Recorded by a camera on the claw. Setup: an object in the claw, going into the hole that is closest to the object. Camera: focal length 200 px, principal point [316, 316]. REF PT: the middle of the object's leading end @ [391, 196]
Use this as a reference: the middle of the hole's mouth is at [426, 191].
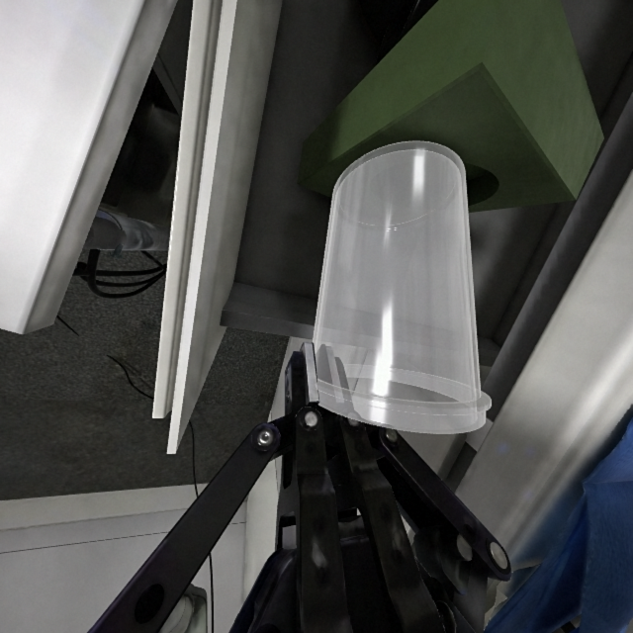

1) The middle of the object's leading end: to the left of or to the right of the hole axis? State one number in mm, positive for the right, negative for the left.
-22.0

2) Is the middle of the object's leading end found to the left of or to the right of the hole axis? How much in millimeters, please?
22.0 mm left

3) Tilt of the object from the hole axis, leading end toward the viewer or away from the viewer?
away

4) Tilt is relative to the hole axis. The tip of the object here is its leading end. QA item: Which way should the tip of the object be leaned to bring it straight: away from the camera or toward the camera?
The tip should be leaned 16.5° toward the camera.

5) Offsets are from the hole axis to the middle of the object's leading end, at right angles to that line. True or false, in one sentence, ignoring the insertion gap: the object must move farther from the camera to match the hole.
True, it must move farther from the camera.

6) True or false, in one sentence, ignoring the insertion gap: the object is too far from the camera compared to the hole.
False, it is not too far from the camera.

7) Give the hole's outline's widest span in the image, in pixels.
129

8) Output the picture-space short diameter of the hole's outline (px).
50

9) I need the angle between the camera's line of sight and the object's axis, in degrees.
54.6

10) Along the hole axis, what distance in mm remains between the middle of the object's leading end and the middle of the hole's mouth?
15.0 mm

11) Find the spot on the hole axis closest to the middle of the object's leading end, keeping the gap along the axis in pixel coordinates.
[420, 212]

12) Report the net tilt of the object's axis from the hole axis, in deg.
20.1
